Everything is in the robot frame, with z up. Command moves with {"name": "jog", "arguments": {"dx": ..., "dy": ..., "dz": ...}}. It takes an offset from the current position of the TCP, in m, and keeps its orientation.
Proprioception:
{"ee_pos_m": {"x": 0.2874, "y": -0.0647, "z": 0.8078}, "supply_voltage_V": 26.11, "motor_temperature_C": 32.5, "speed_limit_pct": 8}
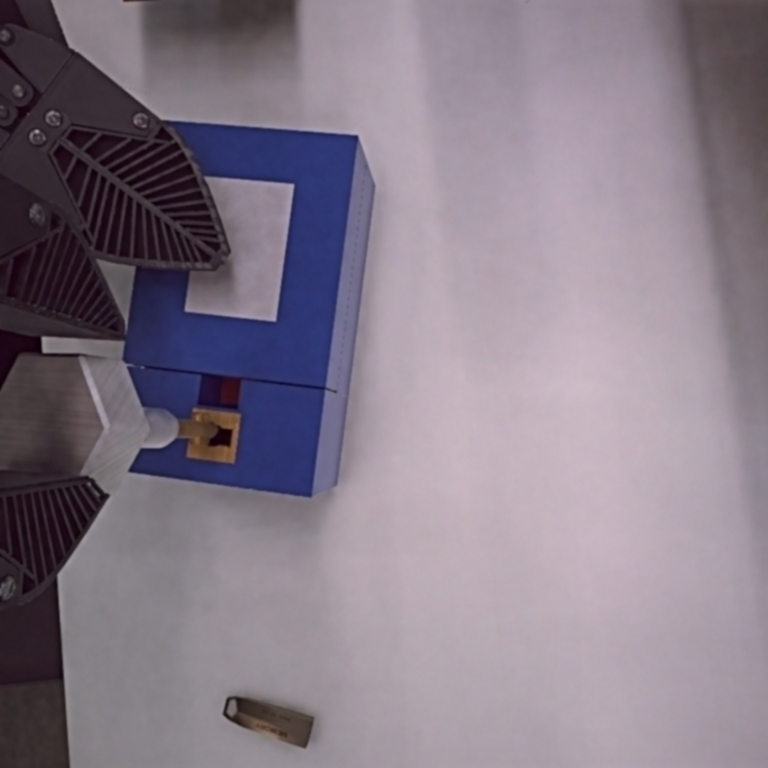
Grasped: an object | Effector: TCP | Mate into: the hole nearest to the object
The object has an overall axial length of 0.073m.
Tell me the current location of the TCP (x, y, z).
{"x": 0.2874, "y": -0.0647, "z": 0.8078}
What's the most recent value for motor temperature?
32.5 C
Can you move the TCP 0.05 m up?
{"name": "jog", "arguments": {"dx": 0.0000, "dy": 0.0000, "dz": 0.0500}}
